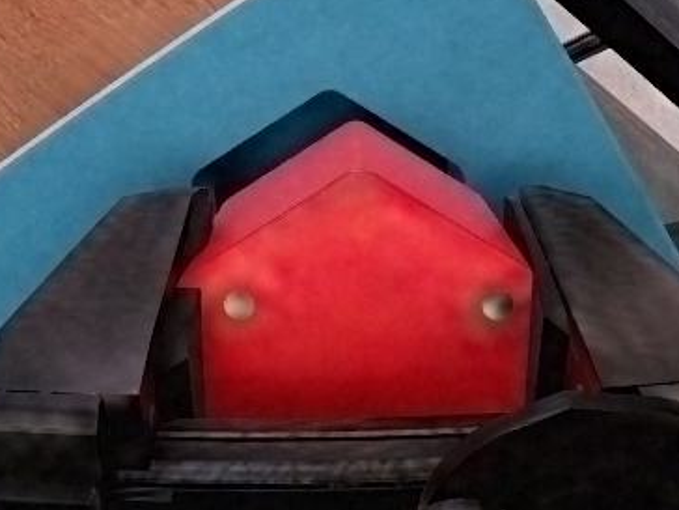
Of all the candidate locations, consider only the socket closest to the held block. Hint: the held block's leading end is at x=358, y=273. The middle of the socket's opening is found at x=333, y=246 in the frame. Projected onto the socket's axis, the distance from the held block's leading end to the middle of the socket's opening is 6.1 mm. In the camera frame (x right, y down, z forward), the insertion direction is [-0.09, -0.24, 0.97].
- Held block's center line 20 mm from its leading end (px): x=360, y=318
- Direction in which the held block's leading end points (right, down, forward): [-0.08, -0.14, 0.99]
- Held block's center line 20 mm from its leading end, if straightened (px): x=362, y=333
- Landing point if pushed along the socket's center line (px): x=357, y=258

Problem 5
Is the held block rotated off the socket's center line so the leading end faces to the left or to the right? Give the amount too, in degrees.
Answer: 0.3° right

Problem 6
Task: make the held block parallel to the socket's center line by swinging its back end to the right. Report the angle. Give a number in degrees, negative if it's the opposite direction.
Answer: 0.3

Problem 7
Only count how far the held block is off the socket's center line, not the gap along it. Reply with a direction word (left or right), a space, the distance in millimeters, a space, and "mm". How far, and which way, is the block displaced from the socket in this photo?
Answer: right 3 mm

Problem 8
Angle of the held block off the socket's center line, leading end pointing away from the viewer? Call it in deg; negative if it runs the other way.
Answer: 5.5

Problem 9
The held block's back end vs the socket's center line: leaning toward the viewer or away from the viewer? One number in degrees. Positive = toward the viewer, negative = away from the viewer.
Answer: 5.5

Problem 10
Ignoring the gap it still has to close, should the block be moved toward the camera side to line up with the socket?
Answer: Yes
